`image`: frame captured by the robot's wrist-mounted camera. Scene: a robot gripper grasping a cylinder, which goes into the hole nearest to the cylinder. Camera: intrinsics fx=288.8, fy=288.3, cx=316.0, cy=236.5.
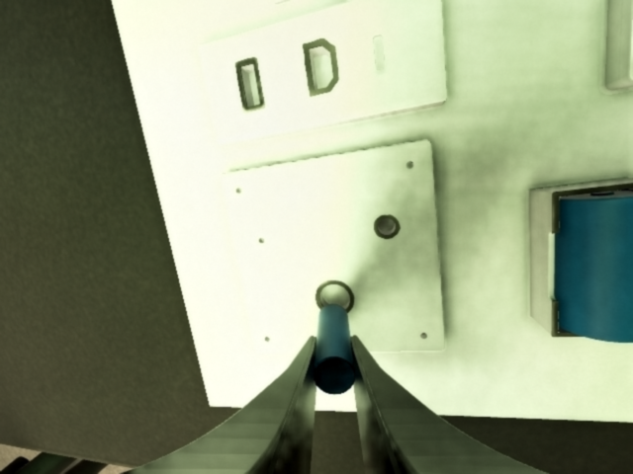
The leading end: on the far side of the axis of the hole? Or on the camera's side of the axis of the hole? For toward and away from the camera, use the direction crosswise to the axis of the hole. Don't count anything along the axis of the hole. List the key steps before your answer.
Leading end at x=333, y=317, hole at x=334, y=298
Gap along the axis ≈ 6.4 mm
Pushed straight in, it lands at x=334, y=311
Its miss has a component of 12.2 px away from the camera
Scale that way ≈ 1.63 px/mm
Offset = 12.2 / 1.63 = 7.5 mm
=> far side

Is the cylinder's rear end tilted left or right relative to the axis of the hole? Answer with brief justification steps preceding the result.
Leading end at x=333, y=317
30 mm back along its center line: x=333, y=348
If it were straight, that would be at x=323, y=349
The difference has a component of 9.5 px right
At about 2.3 px/mm, that's 9.5 / 2.3 = 4.1 mm
Its rear end leans asin(4.1 / 30) = 8° that way, so its leading end points left
=> right

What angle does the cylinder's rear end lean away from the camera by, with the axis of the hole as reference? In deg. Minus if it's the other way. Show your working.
Leading end at x=333, y=317
30 mm back along its center line: x=333, y=348
If it were straight, that would be at x=323, y=349
The difference has a component of 4.4 px towards the camera
At about 1.98 px/mm, that's 4.4 / 1.98 = 2.2 mm
Its rear end leans asin(2.2 / 30) = 4° that way, so its leading end points away from the camera
=> -4

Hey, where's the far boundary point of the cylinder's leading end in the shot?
x=329, y=330

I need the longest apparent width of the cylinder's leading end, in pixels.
30 px

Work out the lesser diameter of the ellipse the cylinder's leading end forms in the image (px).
27 px

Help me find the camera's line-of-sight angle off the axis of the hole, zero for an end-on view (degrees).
26°

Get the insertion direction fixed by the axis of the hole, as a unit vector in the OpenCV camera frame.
[0.20, -0.21, 0.96]

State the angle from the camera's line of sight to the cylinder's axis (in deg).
26°

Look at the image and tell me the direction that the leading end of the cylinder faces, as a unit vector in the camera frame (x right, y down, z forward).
[0.05, -0.18, 0.98]
